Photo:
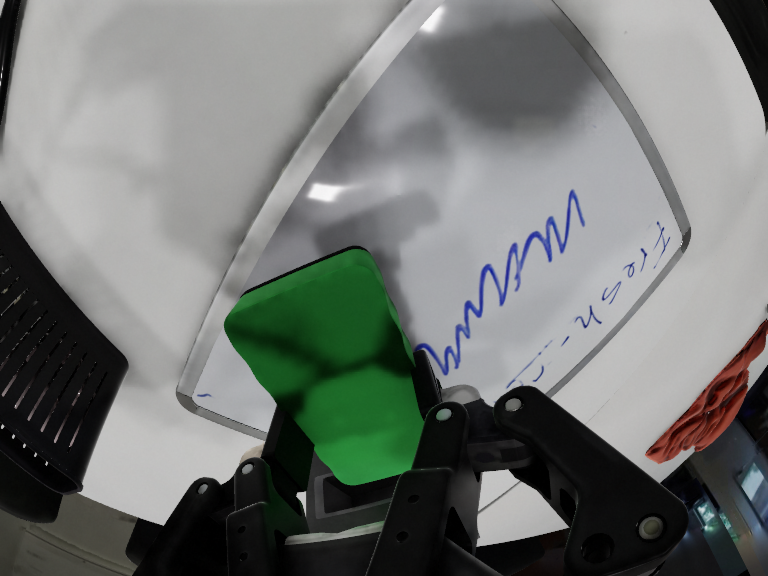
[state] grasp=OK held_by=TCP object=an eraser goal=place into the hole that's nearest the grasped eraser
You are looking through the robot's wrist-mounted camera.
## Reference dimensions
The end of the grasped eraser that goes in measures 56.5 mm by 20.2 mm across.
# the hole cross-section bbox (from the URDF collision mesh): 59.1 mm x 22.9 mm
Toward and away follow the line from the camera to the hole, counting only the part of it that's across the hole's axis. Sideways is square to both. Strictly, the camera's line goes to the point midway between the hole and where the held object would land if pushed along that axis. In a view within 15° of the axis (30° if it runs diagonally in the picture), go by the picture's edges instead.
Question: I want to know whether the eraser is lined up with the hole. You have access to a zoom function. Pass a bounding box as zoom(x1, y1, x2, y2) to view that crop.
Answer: zoom(190, 106, 660, 576)
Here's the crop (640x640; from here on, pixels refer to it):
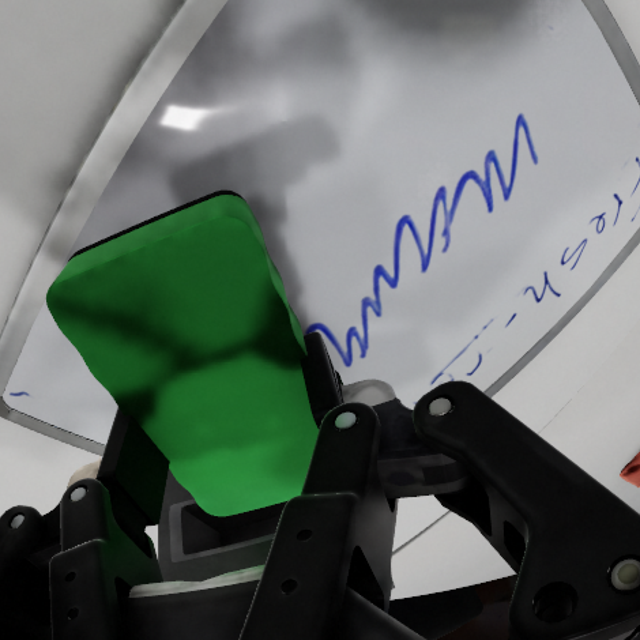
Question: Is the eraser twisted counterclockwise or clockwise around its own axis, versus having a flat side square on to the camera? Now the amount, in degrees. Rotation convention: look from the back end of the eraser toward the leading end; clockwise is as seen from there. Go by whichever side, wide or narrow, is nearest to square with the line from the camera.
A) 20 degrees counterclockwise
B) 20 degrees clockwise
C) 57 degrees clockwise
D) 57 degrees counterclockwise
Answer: B
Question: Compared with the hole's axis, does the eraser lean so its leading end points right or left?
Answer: Left
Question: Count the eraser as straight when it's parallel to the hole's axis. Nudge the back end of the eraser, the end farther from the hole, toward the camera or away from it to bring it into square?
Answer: Toward the camera
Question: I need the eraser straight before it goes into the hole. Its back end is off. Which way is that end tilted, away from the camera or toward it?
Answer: Away from the camera.
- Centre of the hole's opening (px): (246, 513)
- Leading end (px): (281, 481)
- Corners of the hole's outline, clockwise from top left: (180, 507), (312, 466), (324, 517), (182, 555)
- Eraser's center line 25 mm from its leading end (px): (256, 442)
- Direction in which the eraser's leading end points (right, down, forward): [0.36, 0.84, 0.41]
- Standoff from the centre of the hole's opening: 9.9 mm
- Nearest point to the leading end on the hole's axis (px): (235, 504)
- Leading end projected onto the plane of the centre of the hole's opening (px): (291, 491)
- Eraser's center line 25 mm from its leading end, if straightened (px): (252, 451)
